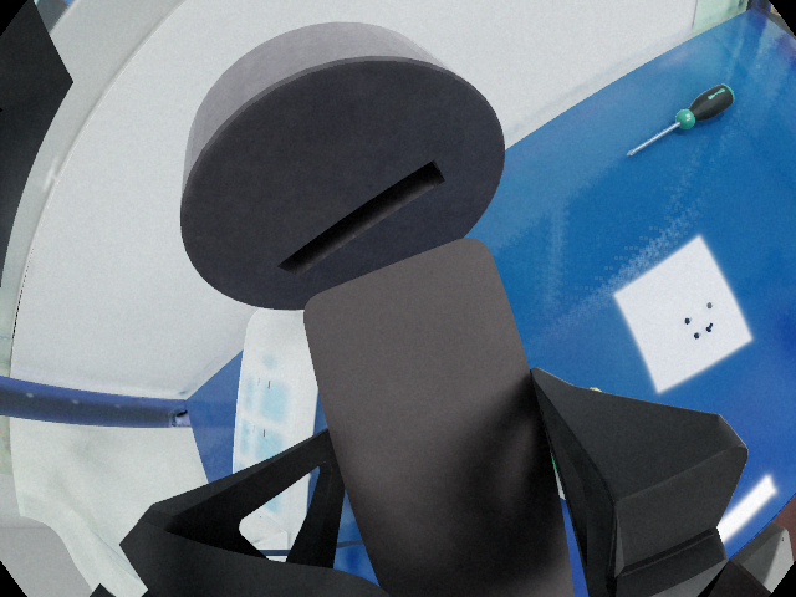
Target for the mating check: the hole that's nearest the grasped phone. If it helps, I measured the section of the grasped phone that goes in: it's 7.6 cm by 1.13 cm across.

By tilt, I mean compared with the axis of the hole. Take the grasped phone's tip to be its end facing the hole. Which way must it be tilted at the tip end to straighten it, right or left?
left
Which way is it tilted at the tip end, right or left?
right
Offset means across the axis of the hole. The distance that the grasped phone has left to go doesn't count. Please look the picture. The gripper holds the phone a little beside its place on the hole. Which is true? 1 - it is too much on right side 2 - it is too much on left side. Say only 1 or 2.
1
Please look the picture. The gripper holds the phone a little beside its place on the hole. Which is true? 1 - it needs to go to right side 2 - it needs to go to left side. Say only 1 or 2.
2
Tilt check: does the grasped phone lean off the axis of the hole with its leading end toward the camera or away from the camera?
Toward
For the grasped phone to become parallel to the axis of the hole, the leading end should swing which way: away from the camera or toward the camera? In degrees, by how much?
Away, 10 deg
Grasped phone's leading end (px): (388, 271)
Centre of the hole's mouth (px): (358, 222)
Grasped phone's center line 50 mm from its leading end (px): (424, 402)
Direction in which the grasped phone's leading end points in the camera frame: [-0.26, -0.94, 0.24]
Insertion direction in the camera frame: [-0.38, -0.84, 0.40]
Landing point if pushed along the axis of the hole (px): (365, 220)
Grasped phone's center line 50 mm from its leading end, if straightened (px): (444, 394)
